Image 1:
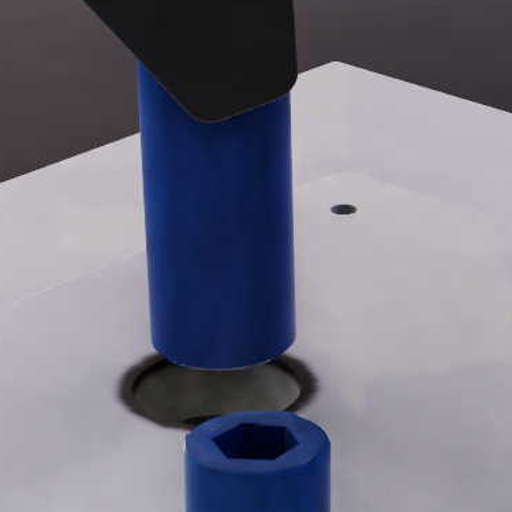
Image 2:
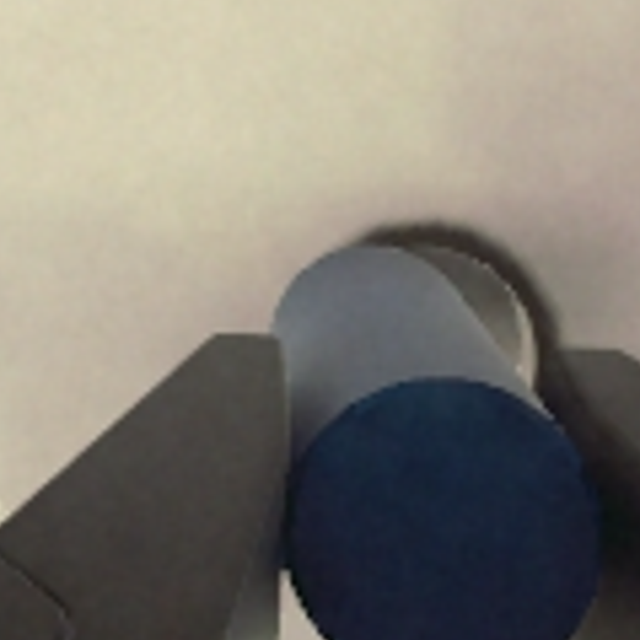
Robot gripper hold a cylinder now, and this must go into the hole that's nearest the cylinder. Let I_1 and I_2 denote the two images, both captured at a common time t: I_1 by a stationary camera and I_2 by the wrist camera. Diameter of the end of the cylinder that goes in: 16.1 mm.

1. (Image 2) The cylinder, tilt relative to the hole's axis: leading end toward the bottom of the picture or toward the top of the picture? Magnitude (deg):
0°
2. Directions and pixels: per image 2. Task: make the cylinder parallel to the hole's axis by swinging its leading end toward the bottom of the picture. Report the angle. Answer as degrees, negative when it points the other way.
0
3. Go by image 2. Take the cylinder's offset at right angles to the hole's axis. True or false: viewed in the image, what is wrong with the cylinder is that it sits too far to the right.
False
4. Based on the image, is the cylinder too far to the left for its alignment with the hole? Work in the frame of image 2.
Yes
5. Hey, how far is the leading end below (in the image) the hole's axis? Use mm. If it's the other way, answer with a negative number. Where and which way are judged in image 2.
-1.6
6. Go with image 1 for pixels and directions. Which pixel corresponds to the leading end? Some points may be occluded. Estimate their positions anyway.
[223, 341]
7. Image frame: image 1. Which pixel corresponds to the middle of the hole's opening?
[216, 386]
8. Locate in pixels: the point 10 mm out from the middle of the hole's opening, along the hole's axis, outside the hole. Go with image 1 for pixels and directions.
[213, 301]
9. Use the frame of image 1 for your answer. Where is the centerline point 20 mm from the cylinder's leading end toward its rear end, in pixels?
[217, 169]
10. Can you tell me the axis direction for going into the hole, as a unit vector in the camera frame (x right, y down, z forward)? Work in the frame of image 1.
[0.05, 0.88, 0.47]
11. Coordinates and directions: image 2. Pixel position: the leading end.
[371, 349]
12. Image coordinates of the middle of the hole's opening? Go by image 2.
[420, 362]
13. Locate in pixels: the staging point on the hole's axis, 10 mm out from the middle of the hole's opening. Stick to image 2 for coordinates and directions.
[435, 389]
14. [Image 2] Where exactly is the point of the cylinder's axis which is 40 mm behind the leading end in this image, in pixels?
[427, 490]
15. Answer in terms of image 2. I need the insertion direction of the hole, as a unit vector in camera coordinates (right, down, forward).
[0.02, -0.03, 1.00]
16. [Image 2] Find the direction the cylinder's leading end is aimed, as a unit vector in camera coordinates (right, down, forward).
[0.03, -0.04, 1.00]
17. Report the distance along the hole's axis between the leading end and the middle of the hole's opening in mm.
3.3 mm
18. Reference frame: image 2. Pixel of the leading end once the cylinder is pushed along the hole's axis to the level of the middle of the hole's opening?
[368, 341]
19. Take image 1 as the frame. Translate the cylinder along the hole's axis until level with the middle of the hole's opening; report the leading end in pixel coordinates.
[224, 368]
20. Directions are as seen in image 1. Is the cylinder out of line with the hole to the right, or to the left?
right
